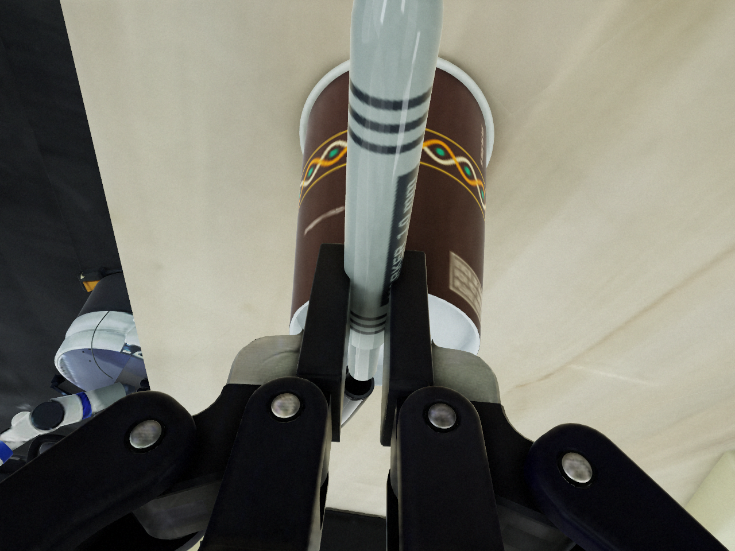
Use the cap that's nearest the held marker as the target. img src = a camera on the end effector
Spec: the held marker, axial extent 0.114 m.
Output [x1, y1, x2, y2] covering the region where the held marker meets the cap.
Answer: [300, 310, 440, 450]
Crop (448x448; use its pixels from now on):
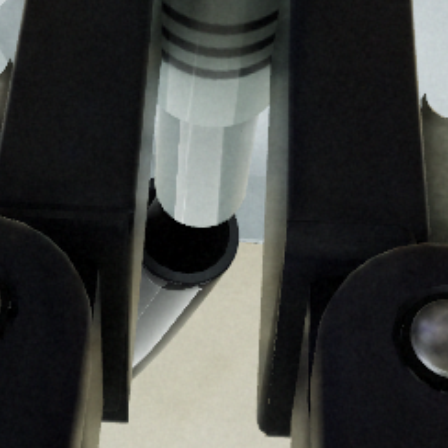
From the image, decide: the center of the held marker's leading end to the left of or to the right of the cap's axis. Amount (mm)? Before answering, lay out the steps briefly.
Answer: Leading end at (200, 183), cap at (183, 226)
Gap along the axis ≈ 12.8 mm
Pushed straight in, it lands at (164, 236)
Its miss has a component of 18.2 px to the left
Scale that way ≈ 9.23 px/mm
Offset = 18.2 / 9.23 = 2.0 mm
Answer: Left, 2.0 mm
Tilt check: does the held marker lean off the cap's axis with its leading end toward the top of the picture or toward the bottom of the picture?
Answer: Up
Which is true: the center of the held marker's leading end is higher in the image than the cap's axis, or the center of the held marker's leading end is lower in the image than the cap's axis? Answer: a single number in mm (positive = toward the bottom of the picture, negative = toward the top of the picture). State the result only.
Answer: 1.4
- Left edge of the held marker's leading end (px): (154, 181)
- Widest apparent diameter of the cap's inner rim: 99 px
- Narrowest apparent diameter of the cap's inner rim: 87 px
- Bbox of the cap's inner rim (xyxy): [135, 181, 229, 273]
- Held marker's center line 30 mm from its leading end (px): (214, 38)
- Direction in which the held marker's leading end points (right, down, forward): [-0.05, 0.56, 0.83]
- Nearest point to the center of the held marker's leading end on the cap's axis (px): (220, 172)
